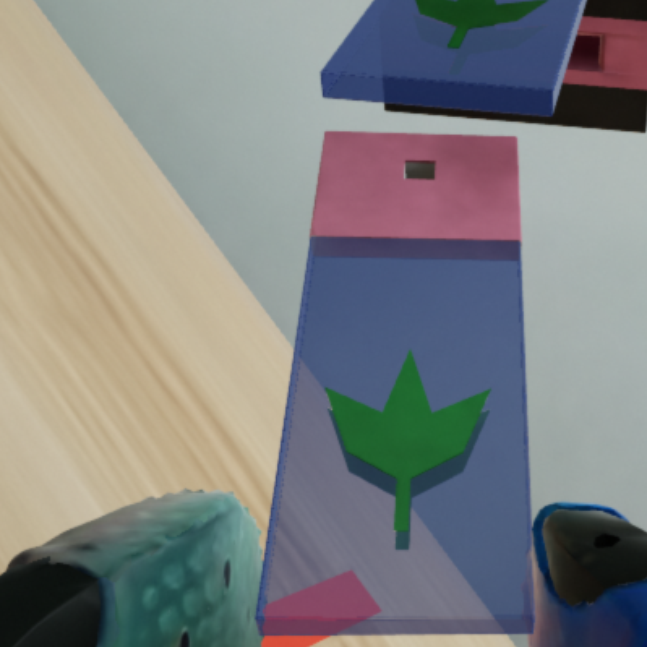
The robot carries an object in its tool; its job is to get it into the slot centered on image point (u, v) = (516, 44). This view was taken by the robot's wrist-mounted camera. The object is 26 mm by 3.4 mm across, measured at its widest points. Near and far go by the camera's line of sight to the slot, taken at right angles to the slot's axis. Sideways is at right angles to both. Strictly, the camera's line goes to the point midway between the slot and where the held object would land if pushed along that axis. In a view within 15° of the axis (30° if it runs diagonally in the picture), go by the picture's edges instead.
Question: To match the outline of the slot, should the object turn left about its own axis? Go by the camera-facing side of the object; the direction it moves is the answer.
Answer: yes
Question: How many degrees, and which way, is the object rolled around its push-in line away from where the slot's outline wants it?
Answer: 1.6° clockwise.
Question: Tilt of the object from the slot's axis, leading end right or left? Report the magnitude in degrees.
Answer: 13.9° left
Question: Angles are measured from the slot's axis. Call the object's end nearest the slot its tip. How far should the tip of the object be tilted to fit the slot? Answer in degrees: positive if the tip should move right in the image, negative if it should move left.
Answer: +13.9°
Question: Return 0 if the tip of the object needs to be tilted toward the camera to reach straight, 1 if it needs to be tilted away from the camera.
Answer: 1
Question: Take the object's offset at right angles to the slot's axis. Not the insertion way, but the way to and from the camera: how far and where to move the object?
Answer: 4.5 mm closer to the camera
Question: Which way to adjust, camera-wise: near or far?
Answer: Near.
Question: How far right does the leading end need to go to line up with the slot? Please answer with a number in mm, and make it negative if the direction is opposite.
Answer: 6.1
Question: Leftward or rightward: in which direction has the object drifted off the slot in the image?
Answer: Leftward
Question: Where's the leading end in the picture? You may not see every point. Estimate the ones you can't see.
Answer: [422, 142]
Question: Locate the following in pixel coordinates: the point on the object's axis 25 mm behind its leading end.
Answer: [415, 264]
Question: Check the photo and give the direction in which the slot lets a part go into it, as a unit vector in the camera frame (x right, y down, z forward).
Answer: [0.13, -0.61, 0.78]
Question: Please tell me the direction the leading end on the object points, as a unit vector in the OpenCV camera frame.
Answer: [-0.05, -0.75, 0.66]
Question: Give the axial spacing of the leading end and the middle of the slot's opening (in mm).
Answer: 35.1
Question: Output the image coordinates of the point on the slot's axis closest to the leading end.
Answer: [475, 137]
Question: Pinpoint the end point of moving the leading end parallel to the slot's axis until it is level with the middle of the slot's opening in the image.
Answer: [470, 50]
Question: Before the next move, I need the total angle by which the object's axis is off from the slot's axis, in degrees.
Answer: 14.9
